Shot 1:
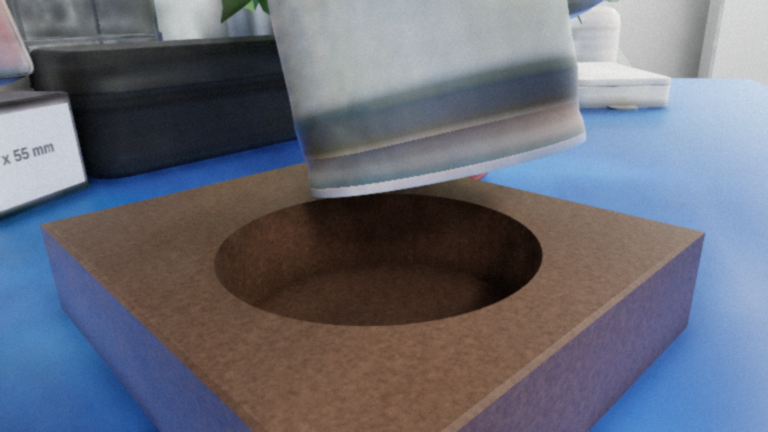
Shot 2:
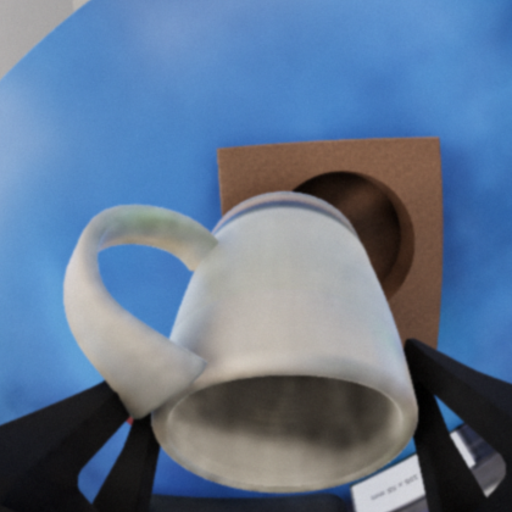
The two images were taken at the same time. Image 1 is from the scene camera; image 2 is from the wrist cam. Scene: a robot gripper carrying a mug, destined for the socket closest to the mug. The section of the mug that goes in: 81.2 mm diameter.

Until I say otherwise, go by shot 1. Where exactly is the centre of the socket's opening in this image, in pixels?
(378, 241)

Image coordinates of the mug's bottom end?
(443, 164)

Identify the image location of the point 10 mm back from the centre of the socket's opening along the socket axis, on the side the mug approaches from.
(376, 205)

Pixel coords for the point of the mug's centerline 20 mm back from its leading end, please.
(430, 97)

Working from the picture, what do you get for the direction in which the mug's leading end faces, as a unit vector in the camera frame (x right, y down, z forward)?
[0.21, 0.96, 0.16]

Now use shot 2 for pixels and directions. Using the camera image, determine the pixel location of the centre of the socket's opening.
(343, 248)

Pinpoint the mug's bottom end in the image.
(283, 268)

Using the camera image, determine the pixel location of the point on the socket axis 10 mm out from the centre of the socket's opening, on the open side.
(346, 251)

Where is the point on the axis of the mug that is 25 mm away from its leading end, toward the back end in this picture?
(284, 296)

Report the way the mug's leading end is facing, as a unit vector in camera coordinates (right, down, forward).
[0.01, -0.36, 0.93]

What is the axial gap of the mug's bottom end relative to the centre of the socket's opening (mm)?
13.3

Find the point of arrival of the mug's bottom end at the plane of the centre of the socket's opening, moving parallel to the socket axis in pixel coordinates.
(283, 262)

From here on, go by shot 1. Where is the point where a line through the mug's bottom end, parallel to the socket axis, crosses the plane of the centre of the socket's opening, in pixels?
(443, 206)

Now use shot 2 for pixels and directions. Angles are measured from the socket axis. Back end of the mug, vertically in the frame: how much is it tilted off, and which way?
15°, down

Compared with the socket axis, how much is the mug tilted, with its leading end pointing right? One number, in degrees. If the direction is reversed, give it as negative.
-2

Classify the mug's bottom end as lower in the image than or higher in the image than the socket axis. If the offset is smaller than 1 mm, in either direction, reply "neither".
lower

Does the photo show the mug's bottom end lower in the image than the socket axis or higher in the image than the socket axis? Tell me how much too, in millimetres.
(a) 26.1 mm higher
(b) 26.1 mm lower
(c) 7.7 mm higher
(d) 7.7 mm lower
d

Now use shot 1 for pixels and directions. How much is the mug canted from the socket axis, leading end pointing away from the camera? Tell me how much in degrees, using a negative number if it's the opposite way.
-10
